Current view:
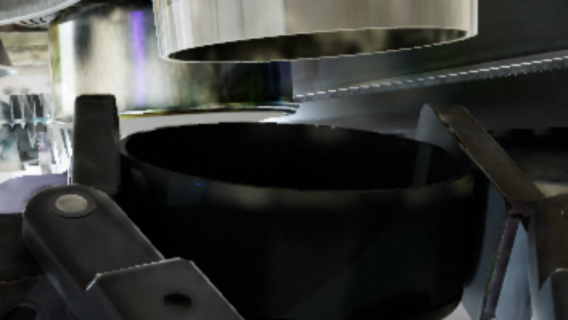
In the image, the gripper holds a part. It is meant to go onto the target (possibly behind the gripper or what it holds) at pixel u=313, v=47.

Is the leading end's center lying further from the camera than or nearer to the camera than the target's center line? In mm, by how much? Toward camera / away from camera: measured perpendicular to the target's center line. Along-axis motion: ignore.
Can't tell exactly from this view: somewhere between 6 mm nearer and 7 mm further. A closer look or another angle would help.

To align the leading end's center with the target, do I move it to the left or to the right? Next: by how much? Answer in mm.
5 mm right

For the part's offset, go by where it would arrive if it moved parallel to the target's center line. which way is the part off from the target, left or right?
left

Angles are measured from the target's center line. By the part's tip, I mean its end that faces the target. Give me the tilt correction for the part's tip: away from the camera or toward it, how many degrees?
Away from the camera, 10°

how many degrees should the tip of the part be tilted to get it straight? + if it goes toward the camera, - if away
-10°

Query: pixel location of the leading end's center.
[289, 150]

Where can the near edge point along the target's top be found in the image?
[315, 31]

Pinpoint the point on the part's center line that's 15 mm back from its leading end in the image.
[283, 243]

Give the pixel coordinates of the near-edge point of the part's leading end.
[284, 191]

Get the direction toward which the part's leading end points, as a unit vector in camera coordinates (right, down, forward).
[0.03, -0.98, -0.18]

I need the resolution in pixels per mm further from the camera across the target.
0.6

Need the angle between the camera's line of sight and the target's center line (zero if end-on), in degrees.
85

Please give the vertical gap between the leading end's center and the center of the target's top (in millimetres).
16

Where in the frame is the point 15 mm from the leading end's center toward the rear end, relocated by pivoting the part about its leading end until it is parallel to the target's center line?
[295, 246]

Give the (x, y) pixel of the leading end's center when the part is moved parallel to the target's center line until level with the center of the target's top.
[283, 48]
